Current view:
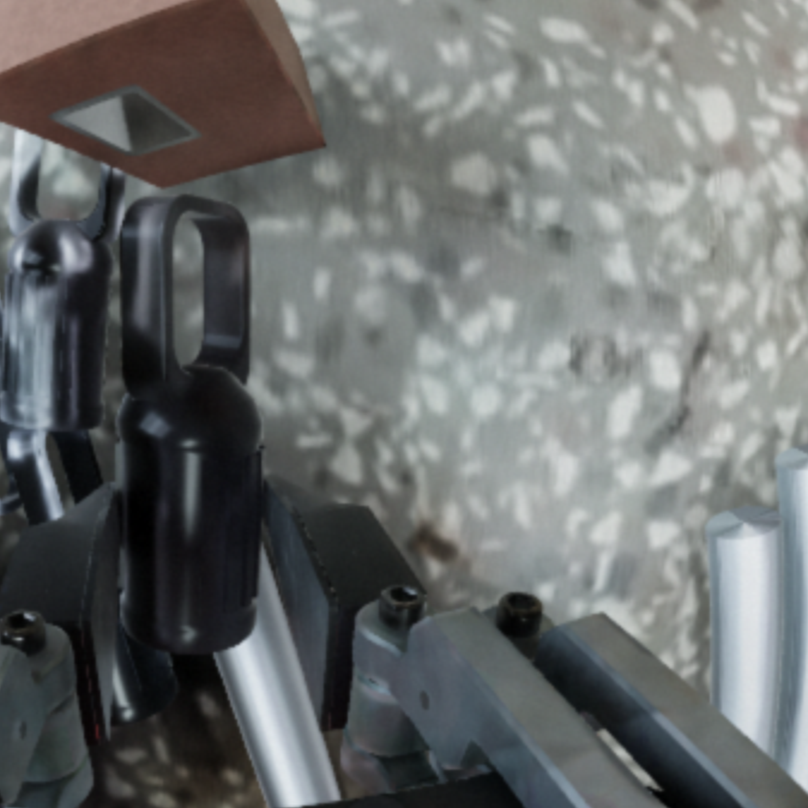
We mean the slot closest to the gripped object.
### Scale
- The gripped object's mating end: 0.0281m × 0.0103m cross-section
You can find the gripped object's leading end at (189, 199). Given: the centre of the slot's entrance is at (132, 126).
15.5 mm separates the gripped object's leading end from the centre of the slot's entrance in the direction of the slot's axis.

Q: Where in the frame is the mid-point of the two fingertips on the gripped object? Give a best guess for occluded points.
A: (189, 492)
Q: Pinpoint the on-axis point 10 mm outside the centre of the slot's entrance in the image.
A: (144, 176)
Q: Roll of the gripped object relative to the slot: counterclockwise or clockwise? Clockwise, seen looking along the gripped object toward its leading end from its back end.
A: counterclockwise
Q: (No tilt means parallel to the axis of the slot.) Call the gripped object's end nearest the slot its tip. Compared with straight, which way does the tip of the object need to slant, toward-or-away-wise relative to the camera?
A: Away from the camera
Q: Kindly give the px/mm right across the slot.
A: 5.5
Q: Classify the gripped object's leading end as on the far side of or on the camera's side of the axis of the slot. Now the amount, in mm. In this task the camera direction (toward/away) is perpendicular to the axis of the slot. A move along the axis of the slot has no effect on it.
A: far side, 2 mm
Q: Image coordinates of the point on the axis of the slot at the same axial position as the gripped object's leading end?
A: (150, 205)
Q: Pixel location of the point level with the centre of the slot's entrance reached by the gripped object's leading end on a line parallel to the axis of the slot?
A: (171, 121)
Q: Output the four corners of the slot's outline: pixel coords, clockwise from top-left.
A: (59, 117), (134, 91), (193, 134), (131, 153)
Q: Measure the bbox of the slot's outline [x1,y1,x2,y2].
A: [59, 91, 193, 153]
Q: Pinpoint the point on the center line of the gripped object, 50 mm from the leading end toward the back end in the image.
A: (183, 467)
